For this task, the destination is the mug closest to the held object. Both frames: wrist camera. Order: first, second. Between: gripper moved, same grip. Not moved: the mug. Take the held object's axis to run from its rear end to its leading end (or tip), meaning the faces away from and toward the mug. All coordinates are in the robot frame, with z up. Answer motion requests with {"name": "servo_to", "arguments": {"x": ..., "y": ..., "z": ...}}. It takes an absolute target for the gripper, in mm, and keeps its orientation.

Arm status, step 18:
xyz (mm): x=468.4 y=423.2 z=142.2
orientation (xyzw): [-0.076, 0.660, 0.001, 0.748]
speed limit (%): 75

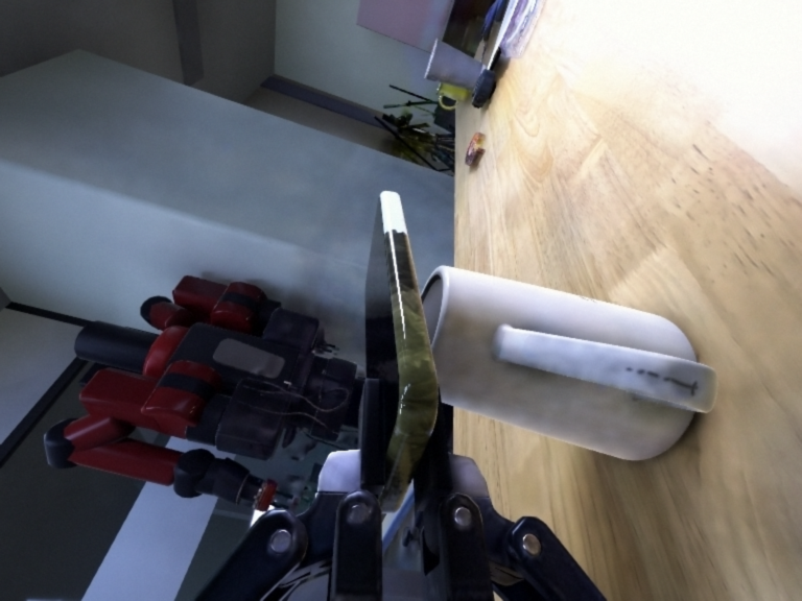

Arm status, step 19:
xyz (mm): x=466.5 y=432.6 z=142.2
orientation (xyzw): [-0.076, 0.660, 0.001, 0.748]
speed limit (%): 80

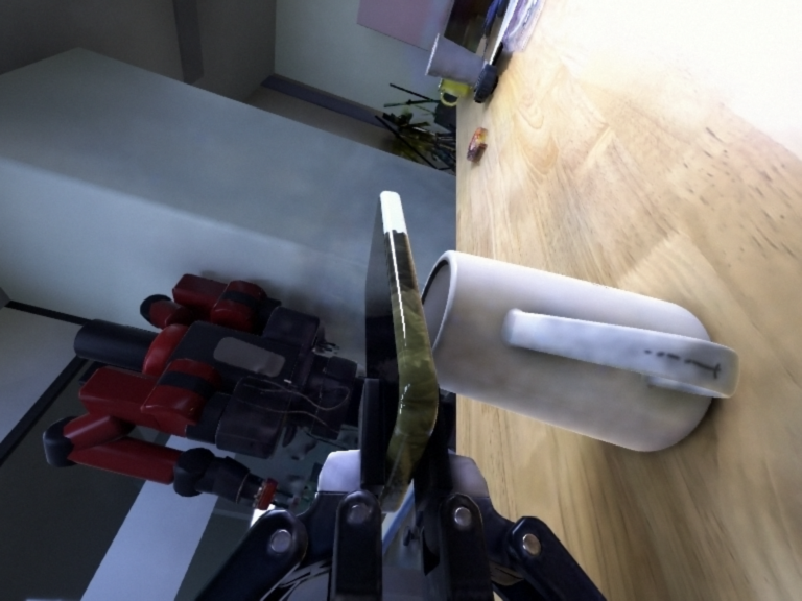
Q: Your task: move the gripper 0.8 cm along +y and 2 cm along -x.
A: {"name": "servo_to", "arguments": {"x": 446.5, "y": 440.6, "z": 142.2}}
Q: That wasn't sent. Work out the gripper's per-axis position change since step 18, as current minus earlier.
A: x=-1.9 y=9.4 z=0.0
